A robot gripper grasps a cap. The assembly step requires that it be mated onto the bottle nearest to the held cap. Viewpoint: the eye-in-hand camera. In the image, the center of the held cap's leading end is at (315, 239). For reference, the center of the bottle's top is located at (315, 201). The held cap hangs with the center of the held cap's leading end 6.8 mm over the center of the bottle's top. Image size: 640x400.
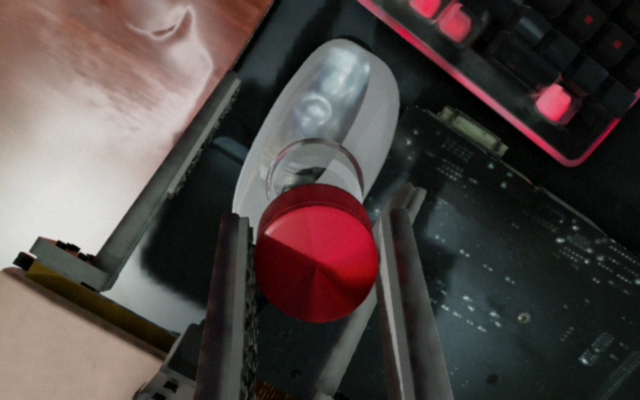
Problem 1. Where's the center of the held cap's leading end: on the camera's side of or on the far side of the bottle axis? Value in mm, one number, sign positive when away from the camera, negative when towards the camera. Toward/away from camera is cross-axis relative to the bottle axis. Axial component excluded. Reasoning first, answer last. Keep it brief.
Leading end at (315, 239), bottle at (315, 201)
Gap along the axis ≈ 6.8 mm
Pushed straight on, it lands at (315, 231)
Its miss has a component of 29.9 px away from the camera
Scale that way ≈ 3.59 px/mm
Offset = 29.9 / 3.59 = 8.3 mm
Answer: 8.3
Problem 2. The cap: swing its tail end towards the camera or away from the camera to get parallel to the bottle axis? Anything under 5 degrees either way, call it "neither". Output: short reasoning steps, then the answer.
If it were straight, the cap would be seen about 18° from end-on
It's seen about 21° from end-on
Its tail end leans 21 - 18 = 3° away from the camera, so its leading end points towards the camera
Answer: neither
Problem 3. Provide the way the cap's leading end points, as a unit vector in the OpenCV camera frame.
[-0.02, -0.30, 0.95]
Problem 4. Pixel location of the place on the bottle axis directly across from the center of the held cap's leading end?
(315, 208)
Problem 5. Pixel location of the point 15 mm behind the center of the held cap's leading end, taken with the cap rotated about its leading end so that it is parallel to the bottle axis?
(316, 258)
